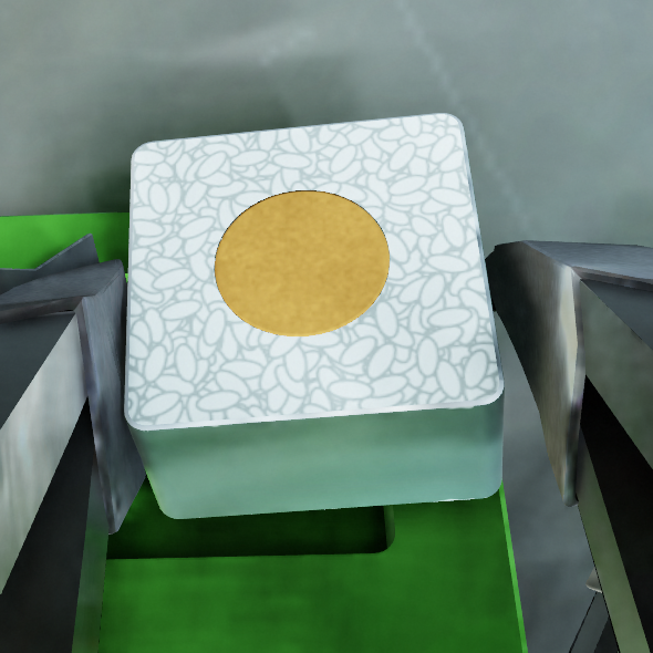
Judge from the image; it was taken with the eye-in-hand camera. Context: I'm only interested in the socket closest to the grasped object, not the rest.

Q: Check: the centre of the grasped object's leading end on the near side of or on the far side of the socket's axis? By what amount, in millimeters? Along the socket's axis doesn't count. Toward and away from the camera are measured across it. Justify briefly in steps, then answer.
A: Leading end at (319, 362), socket at (218, 403)
Gap along the axis ≈ 4.2 mm
Pushed straight in, it lands at (318, 380)
Its miss has a component of 20.1 px to the far side
Scale that way ≈ 7.5 px/mm
Offset = 20.1 / 7.5 = 2.7 mm
=> far side, 2.7 mm

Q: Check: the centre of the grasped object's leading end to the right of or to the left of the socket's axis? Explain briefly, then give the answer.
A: Leading end at (319, 362), socket at (218, 403)
Gap along the axis ≈ 4.2 mm
Pushed straight in, it lands at (318, 380)
Its miss has a component of 100.7 px right
Scale that way ≈ 8.51 px/mm
Offset = 100.7 / 8.51 = 11.8 mm
=> right

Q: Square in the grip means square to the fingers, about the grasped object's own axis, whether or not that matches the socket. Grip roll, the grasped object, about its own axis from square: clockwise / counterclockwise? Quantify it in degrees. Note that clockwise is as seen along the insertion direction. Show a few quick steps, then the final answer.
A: Across its leading end, its midline runs from (160, 375) to (482, 349)
Square in the fingers, that would run from (160, 375) to (482, 349)
So it's rolled about 0°
=> 0°

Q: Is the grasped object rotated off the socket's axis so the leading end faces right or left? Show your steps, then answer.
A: Leading end at (319, 362)
20 mm back along its center line: (303, 266)
If it were straight, that would be at (320, 264)
The difference has a component of 17.5 px left
At about 9.52 px/mm, that's 17.5 / 9.52 = 1.8 mm
Its rear end leans asin(1.8 / 20) = 5° that way, so its leading end points right
=> right

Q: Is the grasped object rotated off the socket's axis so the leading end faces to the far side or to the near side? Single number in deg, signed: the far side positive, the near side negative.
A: 0

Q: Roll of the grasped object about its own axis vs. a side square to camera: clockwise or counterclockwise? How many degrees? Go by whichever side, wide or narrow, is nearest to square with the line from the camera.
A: clockwise, 5°
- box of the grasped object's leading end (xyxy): [158, 219, 505, 522]
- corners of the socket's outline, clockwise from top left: (65, 275), (370, 265), (397, 552), (46, 560)
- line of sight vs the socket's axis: 29°
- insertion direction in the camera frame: [0.06, 0.64, 0.77]
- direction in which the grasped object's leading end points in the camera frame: [0.15, 0.63, 0.76]
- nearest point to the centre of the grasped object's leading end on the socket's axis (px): (217, 385)
